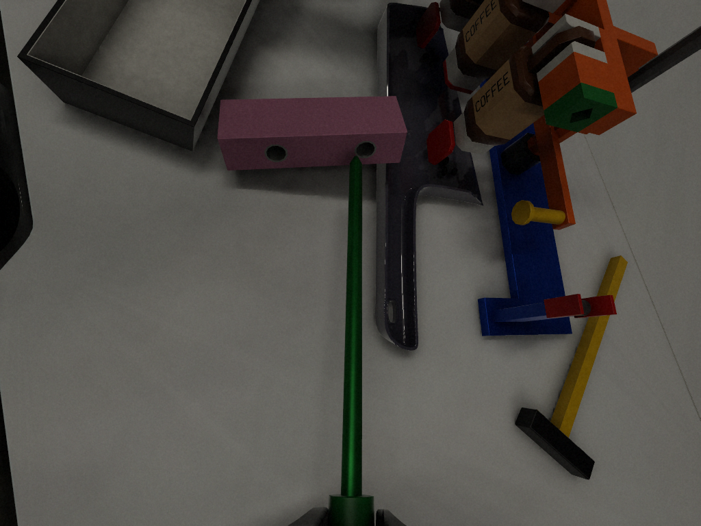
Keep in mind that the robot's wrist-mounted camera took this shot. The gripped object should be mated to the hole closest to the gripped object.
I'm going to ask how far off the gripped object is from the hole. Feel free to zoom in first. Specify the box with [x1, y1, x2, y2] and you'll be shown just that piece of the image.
[310, 110, 410, 210]
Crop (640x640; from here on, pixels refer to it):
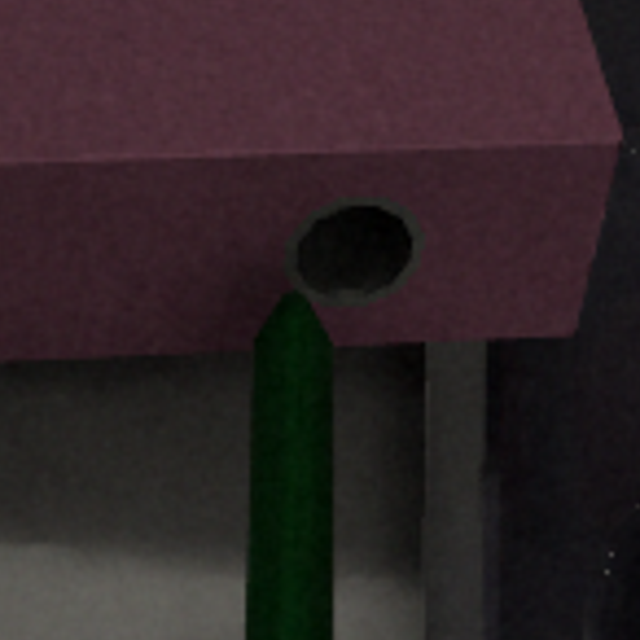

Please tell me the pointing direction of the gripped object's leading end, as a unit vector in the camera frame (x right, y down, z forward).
[0.02, -0.86, 0.50]

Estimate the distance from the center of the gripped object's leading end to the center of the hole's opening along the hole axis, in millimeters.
6.7 mm

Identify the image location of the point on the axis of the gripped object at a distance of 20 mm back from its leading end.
(291, 430)

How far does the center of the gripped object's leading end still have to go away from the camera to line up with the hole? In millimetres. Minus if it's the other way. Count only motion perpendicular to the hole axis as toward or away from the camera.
1.6

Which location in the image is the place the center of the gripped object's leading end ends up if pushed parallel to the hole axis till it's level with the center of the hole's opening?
(285, 258)

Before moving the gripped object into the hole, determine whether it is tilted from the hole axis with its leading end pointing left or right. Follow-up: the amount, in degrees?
right, 9°

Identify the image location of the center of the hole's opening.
(354, 253)

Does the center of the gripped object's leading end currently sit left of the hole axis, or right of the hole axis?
left
